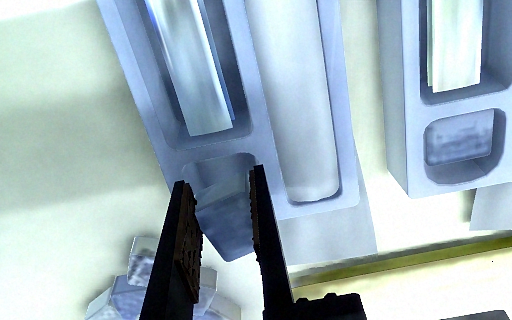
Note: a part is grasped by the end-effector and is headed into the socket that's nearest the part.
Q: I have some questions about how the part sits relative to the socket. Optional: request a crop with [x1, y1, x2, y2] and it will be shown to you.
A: [150, 110, 360, 320]
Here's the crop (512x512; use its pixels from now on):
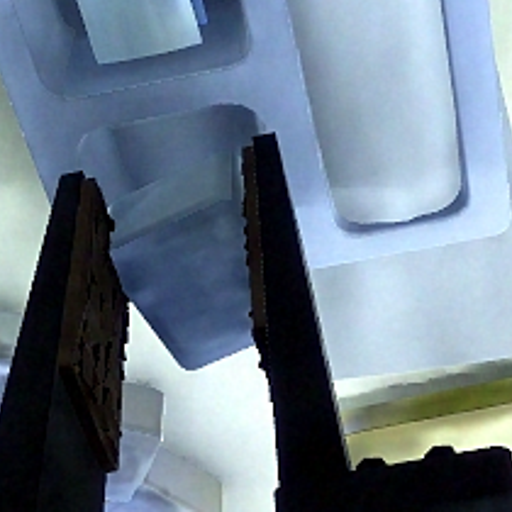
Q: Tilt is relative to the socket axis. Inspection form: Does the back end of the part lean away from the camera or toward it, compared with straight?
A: The back end leans 3° toward the camera.
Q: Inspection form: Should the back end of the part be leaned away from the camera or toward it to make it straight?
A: The back end should be leaned 3° away from the camera.
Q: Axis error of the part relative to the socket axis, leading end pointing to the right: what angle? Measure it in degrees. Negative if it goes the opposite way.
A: 1
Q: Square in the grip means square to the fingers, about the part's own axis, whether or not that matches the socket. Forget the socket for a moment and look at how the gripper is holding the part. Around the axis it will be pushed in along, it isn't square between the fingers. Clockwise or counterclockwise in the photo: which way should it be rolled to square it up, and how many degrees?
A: clockwise, 16 degrees
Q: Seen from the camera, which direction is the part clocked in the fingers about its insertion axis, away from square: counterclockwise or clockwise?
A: counterclockwise
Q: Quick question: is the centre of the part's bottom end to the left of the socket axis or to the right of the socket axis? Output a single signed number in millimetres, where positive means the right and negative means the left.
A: 5.2
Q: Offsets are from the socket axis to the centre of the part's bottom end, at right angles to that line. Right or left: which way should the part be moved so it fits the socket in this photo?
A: left
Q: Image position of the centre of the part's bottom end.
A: (209, 233)
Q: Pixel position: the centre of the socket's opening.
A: (183, 191)
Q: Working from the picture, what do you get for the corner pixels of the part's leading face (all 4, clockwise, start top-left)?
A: (103, 201), (232, 141), (310, 264), (187, 317)
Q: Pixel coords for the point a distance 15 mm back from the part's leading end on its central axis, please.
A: (208, 282)
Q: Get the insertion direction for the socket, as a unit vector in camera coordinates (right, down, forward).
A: [-0.04, -0.54, 0.84]
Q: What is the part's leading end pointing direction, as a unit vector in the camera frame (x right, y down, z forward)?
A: [-0.03, -0.49, 0.87]
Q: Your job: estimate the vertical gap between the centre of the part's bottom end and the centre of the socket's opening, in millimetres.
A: 13.7 mm
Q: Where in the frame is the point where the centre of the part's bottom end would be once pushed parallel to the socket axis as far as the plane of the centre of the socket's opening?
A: (208, 191)
